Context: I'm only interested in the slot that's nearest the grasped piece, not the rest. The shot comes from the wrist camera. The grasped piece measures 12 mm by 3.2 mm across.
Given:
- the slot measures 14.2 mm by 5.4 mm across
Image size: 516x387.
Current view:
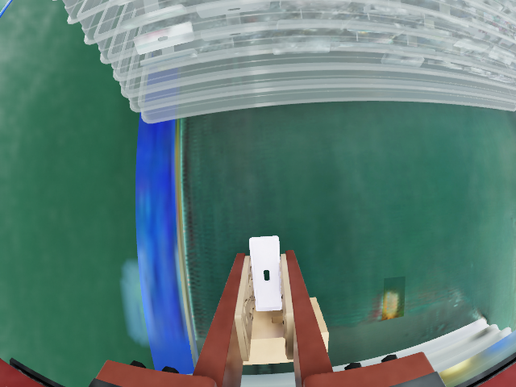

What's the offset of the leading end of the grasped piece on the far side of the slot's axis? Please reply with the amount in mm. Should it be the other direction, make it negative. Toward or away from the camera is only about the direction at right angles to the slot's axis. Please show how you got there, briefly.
Leading end at (269, 309), slot at (286, 318)
Gap along the axis ≈ 7.0 mm
Pushed straight in, it lands at (270, 320)
Its miss has a component of 0.3 px to the near side
Scale that way ≈ 1.22 px/mm
Offset = 0.3 / 1.22 = 0.2 mm
Answer: -0.2
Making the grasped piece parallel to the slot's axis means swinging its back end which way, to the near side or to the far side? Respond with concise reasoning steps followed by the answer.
If it were straight, the grasped piece would be seen about 56° from end-on
It's seen about 53° from end-on
Its back end leans 56 - 53 = 3° to the near side, so its leading end points to the far side
Answer: far side
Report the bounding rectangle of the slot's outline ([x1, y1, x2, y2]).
[271, 314, 302, 323]
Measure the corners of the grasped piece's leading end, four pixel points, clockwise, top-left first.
(256, 307), (282, 306), (282, 310), (256, 311)
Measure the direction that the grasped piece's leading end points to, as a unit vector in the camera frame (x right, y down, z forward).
[0.08, 0.98, 0.19]
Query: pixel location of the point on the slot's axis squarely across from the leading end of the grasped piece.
(285, 307)
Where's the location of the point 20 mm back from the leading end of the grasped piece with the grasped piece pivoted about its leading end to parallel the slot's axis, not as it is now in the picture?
(265, 271)
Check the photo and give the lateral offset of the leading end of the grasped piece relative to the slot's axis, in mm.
7.7
